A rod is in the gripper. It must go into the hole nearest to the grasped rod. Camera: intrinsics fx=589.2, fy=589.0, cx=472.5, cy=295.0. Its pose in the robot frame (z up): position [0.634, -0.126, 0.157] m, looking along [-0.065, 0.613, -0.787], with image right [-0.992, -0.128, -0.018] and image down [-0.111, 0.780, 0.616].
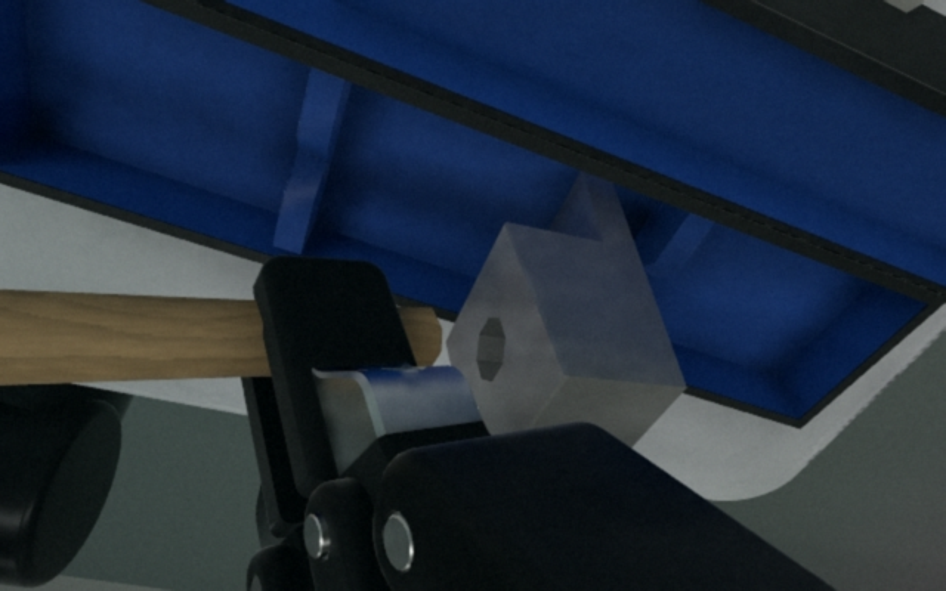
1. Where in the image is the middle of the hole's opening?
(490, 349)
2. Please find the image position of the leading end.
(426, 338)
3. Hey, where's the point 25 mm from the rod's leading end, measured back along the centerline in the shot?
(302, 337)
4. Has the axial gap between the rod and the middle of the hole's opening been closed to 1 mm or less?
No
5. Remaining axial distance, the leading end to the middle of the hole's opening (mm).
15.2 mm
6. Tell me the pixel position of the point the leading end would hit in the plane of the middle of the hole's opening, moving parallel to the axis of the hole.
(496, 346)
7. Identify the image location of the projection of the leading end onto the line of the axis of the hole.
(421, 341)
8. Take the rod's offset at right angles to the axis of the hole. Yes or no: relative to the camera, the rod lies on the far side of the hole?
No
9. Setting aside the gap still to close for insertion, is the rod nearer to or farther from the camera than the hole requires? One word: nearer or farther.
nearer
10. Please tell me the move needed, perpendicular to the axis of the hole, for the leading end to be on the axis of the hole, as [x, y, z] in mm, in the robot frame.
[1.0, 2.5, -1.7]
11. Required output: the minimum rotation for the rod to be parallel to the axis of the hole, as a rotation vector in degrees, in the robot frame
[2, 14, 6]
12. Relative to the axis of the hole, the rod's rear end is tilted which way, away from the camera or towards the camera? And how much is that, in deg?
14° towards
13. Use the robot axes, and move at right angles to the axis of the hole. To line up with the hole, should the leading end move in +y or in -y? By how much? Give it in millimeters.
2.5 mm +y
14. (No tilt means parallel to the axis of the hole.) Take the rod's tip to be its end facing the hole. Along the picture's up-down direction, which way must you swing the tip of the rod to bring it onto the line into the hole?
Downward
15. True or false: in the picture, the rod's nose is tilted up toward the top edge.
True
